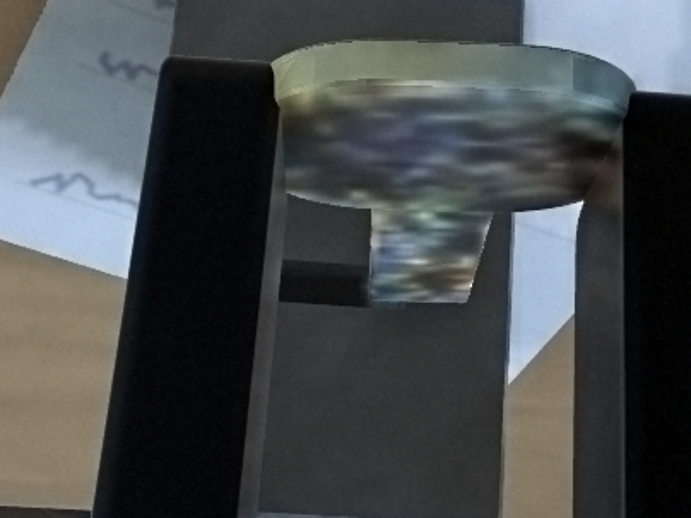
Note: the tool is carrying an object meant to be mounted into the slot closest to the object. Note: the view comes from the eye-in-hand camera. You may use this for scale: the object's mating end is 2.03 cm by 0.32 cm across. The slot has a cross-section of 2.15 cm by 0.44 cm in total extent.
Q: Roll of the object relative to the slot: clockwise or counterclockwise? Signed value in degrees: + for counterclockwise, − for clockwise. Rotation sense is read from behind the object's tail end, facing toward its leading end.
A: 2
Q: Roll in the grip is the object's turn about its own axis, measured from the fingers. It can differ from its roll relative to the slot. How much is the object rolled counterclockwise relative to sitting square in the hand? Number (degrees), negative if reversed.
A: 2
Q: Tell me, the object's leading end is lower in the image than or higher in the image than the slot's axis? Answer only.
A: Lower
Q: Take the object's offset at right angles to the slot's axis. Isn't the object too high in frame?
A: No
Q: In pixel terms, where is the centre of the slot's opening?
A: (302, 281)
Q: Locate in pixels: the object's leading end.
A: (418, 284)
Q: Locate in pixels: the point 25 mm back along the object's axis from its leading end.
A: (433, 205)
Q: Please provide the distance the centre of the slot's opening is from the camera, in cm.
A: 16.8 cm
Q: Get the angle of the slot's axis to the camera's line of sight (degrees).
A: 13
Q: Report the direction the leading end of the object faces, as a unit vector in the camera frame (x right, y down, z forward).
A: [-0.09, 0.40, 0.91]
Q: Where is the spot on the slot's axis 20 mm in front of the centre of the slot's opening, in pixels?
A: (299, 231)
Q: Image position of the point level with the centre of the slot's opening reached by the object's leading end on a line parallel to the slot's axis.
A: (404, 344)
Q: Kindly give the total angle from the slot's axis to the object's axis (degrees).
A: 1
